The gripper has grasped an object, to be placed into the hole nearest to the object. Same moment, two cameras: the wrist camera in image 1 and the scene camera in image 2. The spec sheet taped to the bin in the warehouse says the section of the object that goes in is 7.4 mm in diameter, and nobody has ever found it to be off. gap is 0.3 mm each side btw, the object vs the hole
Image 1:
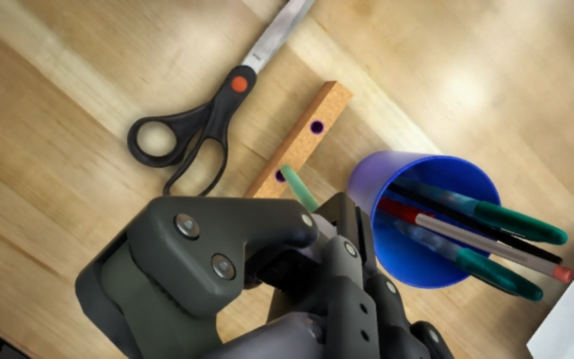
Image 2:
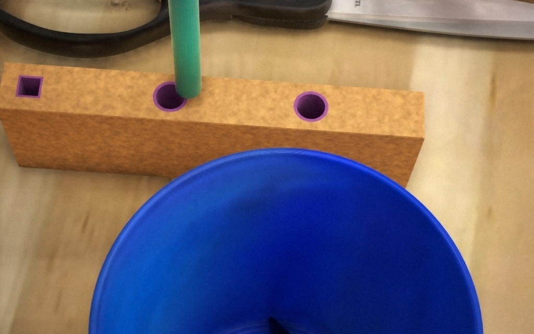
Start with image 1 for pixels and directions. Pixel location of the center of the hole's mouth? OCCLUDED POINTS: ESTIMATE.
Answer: (282, 175)

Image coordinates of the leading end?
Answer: (285, 169)

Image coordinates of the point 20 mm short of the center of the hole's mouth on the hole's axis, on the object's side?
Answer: (285, 181)

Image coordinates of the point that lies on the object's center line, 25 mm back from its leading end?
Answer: (290, 176)

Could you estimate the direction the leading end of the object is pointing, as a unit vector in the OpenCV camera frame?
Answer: [-0.13, -0.20, 0.97]

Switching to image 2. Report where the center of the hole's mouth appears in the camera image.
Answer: (170, 96)

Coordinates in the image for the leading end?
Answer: (188, 89)

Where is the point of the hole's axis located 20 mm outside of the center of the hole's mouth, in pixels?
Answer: (167, 60)

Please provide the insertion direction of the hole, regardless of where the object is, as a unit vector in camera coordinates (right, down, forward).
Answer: [-0.04, 0.42, 0.91]

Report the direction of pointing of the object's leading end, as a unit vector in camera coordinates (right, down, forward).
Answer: [-0.04, 0.41, 0.91]

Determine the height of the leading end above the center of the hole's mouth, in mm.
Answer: 2.7

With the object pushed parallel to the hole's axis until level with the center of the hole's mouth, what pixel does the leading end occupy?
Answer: (188, 94)

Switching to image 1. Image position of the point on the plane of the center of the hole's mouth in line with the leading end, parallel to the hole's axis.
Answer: (285, 168)

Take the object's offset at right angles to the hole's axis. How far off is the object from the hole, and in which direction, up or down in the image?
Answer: 4.8 mm up

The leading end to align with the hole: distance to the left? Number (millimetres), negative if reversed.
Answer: 2.1

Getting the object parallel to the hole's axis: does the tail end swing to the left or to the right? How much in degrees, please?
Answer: 0 degrees
